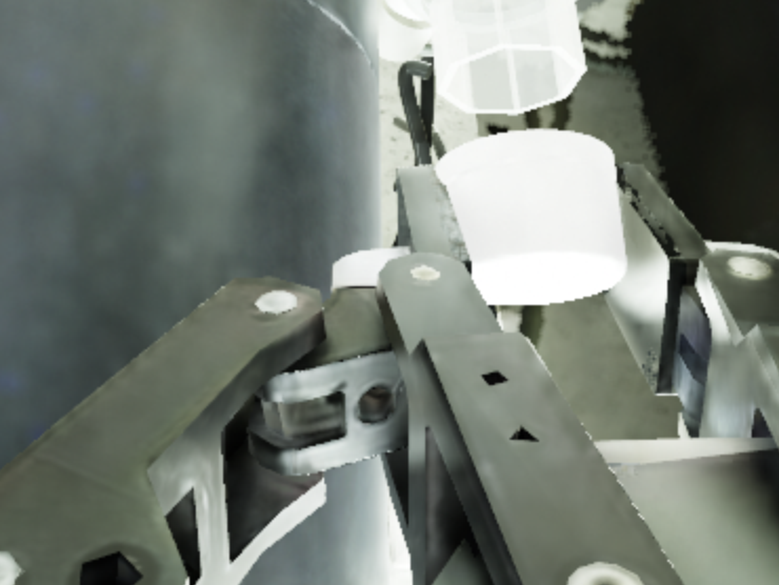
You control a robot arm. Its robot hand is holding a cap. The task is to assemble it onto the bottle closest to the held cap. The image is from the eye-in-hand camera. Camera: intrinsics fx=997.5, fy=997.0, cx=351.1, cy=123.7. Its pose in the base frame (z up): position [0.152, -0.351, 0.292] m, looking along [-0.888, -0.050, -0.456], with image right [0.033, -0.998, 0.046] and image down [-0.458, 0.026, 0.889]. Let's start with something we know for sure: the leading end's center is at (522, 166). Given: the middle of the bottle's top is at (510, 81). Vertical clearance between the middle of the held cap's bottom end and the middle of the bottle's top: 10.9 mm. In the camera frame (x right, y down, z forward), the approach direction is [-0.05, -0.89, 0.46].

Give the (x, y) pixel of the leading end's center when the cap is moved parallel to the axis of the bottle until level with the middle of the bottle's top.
(514, 108)

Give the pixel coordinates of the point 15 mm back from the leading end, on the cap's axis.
(532, 253)

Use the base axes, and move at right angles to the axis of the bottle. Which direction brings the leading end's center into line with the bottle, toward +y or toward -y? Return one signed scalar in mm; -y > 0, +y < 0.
-2.3

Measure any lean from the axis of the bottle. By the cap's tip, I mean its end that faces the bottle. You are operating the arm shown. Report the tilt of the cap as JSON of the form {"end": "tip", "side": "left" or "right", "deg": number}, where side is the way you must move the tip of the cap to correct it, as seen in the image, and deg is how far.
{"end": "tip", "side": "left", "deg": 2}

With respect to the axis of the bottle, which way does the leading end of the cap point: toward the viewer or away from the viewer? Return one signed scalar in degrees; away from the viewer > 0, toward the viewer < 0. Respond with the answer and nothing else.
-1

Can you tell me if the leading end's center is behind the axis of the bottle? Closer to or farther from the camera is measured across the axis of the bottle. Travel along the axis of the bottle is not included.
yes

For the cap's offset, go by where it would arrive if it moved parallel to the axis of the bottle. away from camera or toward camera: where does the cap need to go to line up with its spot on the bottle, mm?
toward camera, 9.5 mm

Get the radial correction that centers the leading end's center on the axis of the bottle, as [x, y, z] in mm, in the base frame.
[9.2, 2.3, 0.0]

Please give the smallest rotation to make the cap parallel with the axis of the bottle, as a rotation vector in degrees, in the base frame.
[1, 2, 0]

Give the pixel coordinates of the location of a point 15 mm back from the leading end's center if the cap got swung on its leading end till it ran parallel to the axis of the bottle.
(534, 252)

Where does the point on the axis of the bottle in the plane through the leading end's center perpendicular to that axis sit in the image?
(518, 142)

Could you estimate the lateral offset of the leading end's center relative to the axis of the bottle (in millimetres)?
9.5 mm
